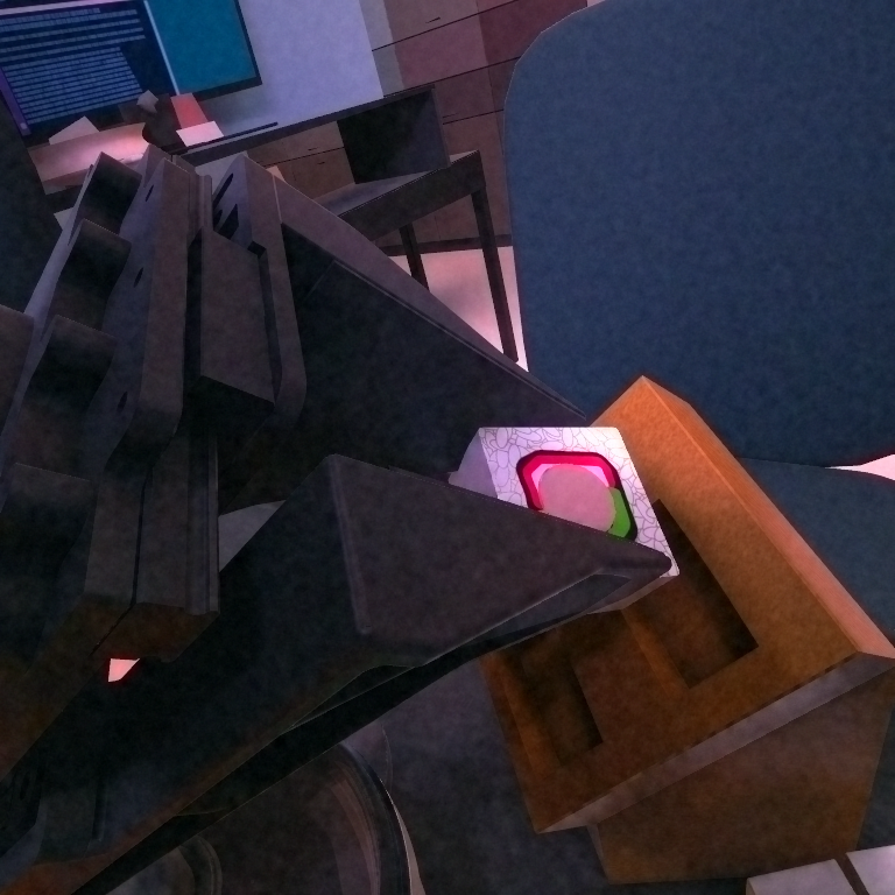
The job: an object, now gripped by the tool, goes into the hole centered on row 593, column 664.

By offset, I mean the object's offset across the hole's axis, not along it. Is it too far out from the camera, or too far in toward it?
Too far out from the camera, 10.1 mm.

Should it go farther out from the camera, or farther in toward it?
Farther in toward the camera, 10.1 mm.

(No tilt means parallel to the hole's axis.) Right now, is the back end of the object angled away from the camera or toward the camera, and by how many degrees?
Away from the camera, 14.9 degrees

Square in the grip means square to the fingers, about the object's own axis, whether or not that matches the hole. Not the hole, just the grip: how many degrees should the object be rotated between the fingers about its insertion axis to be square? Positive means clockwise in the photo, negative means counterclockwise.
-10.3°

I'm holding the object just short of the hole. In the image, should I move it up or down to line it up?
down

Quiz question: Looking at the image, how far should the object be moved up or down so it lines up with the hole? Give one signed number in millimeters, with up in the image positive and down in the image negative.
-14.1 mm

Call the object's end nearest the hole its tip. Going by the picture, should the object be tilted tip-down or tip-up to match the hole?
tip-down

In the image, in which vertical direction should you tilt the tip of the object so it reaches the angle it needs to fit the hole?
Down

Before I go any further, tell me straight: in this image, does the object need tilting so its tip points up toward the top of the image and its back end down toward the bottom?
No

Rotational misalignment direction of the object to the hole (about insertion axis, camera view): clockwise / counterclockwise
clockwise
